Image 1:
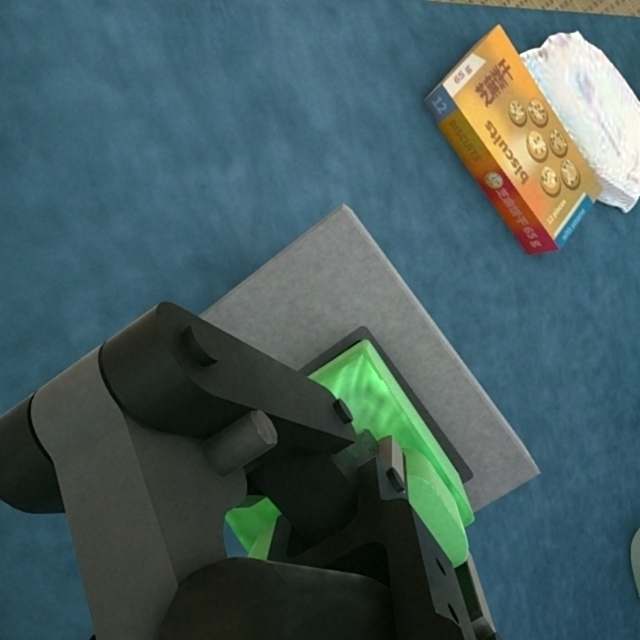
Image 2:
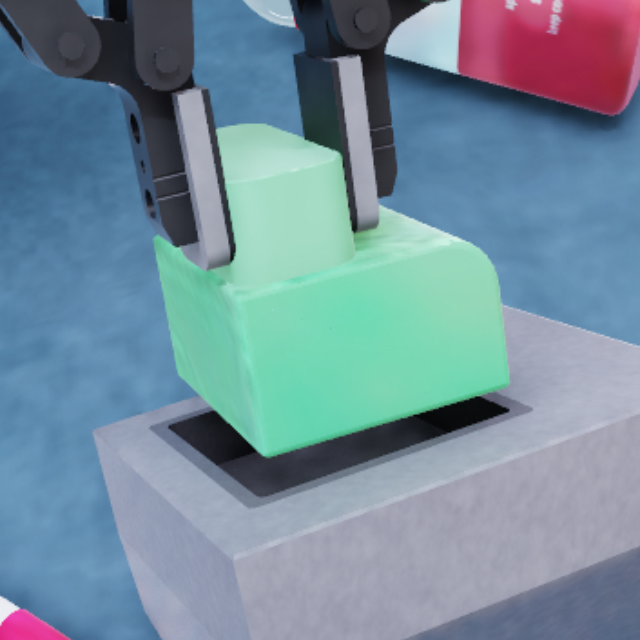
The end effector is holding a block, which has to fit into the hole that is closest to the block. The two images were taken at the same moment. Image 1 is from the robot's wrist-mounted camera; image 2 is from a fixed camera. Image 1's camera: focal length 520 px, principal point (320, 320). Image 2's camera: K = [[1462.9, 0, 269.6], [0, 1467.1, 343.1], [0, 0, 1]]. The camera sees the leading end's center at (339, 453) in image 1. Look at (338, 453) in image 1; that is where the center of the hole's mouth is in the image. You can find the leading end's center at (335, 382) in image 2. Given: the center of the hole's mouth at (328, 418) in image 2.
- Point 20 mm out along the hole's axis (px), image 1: (330, 474)
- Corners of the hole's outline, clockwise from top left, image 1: (225, 434), (360, 337), (460, 473), (317, 560)
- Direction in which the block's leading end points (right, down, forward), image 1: [0.13, -0.06, 0.99]
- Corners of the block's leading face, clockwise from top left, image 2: (177, 376), (392, 318), (513, 388), (264, 461)
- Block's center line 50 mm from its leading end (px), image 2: (304, 176)
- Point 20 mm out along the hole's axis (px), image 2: (312, 340)
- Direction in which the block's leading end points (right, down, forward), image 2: [0.15, 0.93, 0.32]
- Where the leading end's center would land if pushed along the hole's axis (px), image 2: (343, 419)
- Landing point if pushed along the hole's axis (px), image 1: (342, 443)

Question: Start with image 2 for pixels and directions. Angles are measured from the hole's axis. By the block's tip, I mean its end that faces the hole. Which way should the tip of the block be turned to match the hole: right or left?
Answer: Right

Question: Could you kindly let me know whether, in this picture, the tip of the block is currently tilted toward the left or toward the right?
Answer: The tip is tilted toward the left.

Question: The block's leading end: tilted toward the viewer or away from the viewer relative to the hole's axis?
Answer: Away

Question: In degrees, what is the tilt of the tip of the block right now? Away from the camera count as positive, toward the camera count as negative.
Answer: +3°

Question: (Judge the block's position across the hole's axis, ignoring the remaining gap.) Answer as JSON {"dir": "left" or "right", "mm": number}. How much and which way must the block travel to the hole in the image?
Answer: {"dir": "left", "mm": 3.3}

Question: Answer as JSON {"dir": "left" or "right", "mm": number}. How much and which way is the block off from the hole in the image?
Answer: {"dir": "right", "mm": 3.3}

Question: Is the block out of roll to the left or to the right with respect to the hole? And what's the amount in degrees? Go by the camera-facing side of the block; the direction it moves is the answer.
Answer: Left, 2 degrees

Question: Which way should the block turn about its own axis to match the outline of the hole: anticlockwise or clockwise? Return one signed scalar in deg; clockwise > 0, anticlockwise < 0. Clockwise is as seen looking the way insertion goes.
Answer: -2

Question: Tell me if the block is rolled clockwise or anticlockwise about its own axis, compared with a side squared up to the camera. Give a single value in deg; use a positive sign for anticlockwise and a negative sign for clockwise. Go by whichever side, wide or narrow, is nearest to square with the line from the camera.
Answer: 20

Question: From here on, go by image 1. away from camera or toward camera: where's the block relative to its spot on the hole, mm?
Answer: toward camera, 4.2 mm
